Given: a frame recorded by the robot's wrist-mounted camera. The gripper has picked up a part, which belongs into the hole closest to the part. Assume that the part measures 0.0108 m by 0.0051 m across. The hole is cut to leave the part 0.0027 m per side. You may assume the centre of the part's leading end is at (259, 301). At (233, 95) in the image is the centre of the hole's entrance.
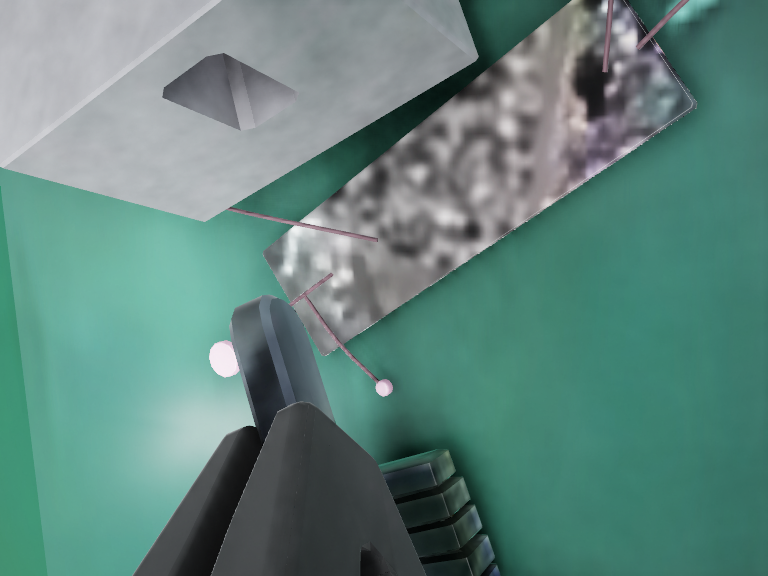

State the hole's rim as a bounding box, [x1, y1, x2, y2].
[162, 53, 297, 130]

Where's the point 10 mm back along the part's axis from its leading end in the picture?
(285, 384)

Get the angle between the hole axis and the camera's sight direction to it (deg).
57 degrees

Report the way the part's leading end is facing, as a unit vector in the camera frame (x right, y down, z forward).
[-0.32, -0.89, 0.31]

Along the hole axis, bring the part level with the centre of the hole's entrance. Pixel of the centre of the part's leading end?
(213, 98)

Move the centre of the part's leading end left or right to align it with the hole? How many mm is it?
Right, 2 mm

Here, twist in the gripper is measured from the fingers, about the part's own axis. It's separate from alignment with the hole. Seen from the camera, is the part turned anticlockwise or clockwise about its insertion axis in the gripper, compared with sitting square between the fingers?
Clockwise

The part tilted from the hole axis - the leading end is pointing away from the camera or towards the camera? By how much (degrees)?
Away, 1 degree

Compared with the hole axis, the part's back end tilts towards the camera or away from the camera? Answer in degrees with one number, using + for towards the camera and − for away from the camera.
1

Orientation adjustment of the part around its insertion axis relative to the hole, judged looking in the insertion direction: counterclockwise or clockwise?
counterclockwise

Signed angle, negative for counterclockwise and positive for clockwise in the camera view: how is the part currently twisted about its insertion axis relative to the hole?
14°

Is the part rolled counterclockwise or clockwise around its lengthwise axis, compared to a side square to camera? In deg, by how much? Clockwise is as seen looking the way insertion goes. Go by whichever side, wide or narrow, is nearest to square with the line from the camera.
Counterclockwise, 23 degrees

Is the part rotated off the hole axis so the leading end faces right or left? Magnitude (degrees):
Left, 4 degrees

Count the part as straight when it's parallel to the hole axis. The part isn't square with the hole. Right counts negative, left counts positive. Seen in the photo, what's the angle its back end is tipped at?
-4°
